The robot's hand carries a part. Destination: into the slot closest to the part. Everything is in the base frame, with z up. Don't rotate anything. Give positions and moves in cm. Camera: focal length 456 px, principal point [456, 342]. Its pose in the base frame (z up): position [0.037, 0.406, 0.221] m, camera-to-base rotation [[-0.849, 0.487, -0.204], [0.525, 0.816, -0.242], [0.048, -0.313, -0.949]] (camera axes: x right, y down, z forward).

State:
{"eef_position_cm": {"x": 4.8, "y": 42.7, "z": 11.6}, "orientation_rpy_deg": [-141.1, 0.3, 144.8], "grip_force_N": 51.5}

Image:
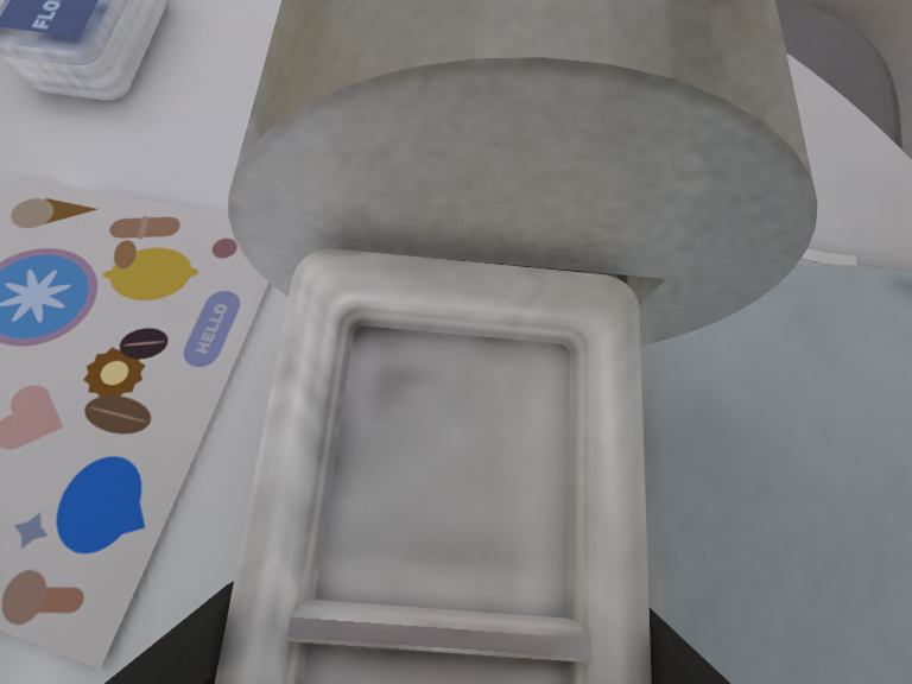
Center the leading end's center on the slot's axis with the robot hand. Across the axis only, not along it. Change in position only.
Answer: {"x": -0.8, "y": 0.6, "z": -1.1}
